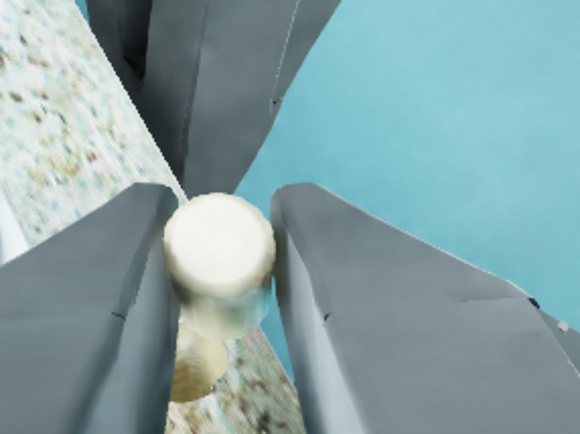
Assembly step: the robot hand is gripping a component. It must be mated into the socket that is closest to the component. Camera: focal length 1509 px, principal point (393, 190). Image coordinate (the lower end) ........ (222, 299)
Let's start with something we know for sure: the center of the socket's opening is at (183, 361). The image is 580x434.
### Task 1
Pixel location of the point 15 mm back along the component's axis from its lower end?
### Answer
(220, 266)
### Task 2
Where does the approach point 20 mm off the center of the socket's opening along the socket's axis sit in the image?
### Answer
(172, 227)
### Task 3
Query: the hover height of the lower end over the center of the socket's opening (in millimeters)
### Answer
8.7 mm
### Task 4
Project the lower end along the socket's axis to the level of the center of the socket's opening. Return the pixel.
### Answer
(225, 353)
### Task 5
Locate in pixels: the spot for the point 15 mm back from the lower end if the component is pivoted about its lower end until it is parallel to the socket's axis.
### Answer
(218, 191)
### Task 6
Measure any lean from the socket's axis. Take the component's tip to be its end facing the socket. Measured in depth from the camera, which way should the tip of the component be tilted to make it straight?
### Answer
Toward the camera
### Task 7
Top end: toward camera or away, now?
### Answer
toward
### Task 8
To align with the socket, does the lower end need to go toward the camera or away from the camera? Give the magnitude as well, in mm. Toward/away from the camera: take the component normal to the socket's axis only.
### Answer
toward, 0.5 mm
